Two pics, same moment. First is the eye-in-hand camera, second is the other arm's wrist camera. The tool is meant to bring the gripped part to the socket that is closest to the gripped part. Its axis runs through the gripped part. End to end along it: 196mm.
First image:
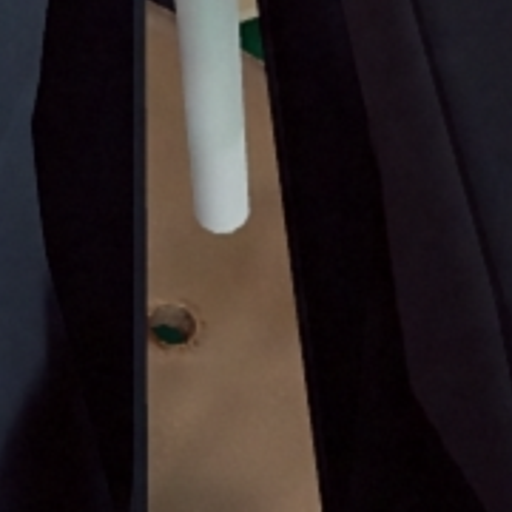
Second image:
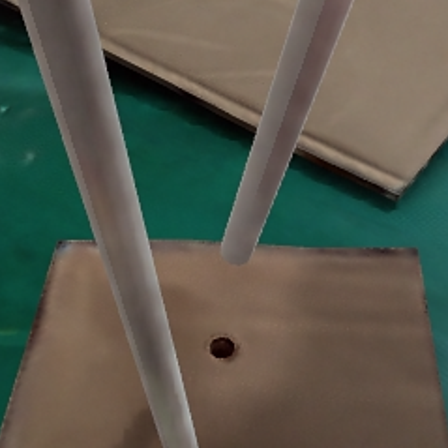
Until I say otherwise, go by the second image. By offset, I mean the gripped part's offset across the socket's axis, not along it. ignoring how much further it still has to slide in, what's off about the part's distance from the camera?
it's too far
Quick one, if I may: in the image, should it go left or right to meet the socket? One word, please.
left
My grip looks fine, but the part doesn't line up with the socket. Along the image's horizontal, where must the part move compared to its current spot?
To the left of it.
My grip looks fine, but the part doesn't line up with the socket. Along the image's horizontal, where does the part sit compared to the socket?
To the right of it.
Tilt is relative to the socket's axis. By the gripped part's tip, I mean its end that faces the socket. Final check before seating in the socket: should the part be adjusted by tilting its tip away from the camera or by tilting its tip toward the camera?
It should be adjusted by tilting its tip 12° toward the camera.
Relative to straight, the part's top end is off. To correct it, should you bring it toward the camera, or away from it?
away
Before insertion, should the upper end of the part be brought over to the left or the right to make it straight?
left
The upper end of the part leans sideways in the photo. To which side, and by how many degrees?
Right, 11°
